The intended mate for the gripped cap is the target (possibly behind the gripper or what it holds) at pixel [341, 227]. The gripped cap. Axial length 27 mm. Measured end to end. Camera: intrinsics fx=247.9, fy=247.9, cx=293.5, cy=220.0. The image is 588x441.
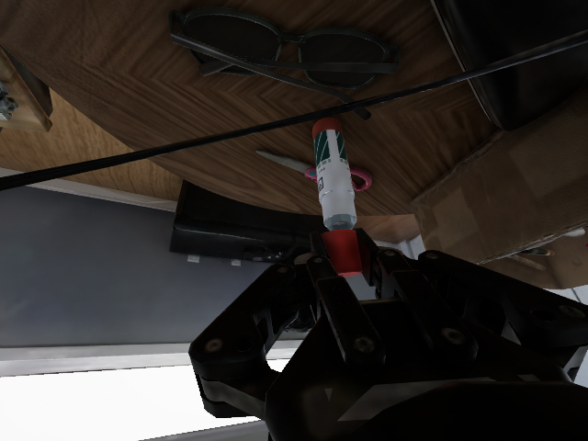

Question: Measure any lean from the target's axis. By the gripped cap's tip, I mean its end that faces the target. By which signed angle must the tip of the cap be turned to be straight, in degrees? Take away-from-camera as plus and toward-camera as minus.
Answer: +9°
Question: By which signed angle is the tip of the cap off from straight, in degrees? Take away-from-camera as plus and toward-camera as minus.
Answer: -9°
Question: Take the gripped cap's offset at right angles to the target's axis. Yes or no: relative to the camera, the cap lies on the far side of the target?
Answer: No
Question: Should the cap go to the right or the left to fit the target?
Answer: It should go to the right.
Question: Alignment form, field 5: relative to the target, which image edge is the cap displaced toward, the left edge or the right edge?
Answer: Left edge
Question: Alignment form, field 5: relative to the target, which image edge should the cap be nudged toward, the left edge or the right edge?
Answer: Right edge
